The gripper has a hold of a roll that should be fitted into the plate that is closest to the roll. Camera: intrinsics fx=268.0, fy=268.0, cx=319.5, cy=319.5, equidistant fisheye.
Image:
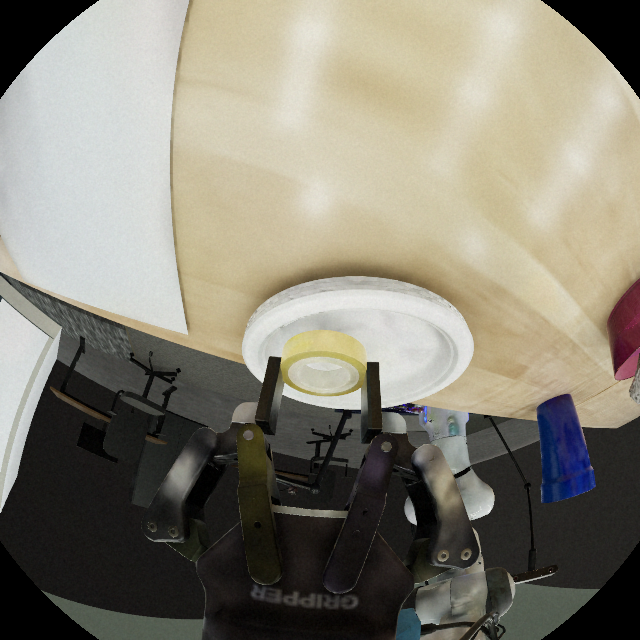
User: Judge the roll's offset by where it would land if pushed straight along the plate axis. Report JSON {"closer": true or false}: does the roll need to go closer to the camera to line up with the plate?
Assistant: {"closer": false}
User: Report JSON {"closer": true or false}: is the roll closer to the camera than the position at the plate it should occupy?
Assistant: {"closer": true}
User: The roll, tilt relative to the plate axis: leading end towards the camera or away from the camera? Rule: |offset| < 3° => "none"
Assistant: Away
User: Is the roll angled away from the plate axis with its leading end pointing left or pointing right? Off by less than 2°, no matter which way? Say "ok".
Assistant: ok
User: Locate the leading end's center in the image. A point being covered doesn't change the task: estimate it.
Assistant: [324, 356]
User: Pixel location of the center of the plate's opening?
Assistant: [359, 372]
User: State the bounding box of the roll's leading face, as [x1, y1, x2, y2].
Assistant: [282, 329, 367, 378]
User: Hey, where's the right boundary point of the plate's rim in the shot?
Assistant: [452, 373]
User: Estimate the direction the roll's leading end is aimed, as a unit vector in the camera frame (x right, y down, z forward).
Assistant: [0.07, -0.73, 0.68]
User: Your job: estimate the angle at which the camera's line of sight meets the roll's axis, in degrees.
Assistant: 55
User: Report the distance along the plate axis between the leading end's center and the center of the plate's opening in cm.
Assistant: 0.81 cm
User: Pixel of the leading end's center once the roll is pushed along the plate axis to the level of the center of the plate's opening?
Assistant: [325, 344]
